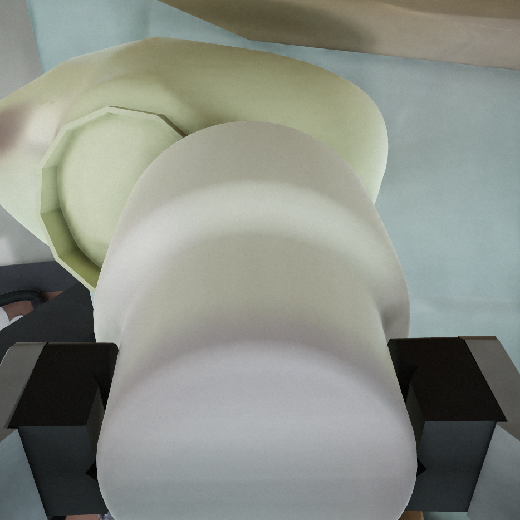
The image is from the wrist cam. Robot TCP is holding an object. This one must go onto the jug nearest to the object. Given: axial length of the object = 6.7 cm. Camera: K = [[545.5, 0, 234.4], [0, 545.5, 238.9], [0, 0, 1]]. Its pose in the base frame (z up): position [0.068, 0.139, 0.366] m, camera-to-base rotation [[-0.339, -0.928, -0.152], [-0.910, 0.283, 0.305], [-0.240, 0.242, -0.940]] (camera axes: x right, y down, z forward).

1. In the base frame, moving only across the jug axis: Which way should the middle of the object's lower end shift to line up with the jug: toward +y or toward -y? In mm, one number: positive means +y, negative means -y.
31
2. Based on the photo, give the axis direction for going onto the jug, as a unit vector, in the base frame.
[0.00, 0.00, -1.00]
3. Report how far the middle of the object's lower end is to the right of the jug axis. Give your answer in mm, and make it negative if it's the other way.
35
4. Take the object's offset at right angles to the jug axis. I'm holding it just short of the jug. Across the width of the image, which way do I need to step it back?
To the left.
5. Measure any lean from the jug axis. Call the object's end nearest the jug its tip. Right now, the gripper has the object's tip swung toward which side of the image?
Left
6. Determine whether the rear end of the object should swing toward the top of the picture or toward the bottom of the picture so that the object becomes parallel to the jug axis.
Up
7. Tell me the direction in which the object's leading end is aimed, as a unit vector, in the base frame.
[0.25, 0.15, -0.96]
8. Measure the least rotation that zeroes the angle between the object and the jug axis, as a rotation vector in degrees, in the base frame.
[-9, 15, 0]
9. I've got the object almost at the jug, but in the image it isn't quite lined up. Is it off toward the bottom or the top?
bottom
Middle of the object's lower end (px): (248, 244)
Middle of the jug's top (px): (122, 209)
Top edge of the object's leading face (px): (249, 119)
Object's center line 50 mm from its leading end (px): (253, 389)
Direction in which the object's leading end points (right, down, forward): [0.01, -0.42, 0.91]
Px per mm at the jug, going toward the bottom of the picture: 3.8
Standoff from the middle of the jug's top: 8 mm
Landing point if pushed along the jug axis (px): (255, 235)
